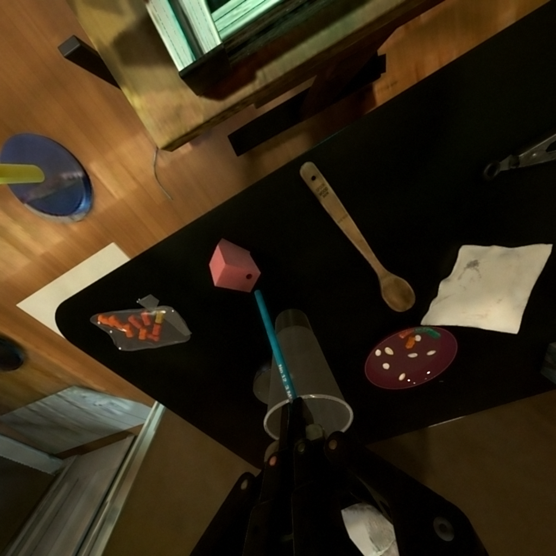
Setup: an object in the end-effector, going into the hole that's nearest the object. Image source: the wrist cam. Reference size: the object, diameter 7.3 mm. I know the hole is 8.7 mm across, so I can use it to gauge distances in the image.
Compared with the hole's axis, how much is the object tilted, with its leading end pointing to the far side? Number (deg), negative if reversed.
-8.5
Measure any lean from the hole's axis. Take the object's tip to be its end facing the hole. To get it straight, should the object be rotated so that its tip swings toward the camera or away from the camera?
Away from the camera
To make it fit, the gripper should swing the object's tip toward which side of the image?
Left
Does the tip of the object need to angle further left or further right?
Further left
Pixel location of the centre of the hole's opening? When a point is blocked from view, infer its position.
(249, 276)
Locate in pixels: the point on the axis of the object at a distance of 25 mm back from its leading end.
(263, 308)
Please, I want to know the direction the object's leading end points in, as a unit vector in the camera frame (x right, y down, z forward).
[-0.32, -0.71, 0.63]
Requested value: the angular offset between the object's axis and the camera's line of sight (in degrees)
52.6 degrees
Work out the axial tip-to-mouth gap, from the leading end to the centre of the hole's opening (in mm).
30 mm
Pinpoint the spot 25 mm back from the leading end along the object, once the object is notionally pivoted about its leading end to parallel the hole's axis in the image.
(264, 305)
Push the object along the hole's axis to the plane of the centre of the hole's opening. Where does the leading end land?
(250, 277)
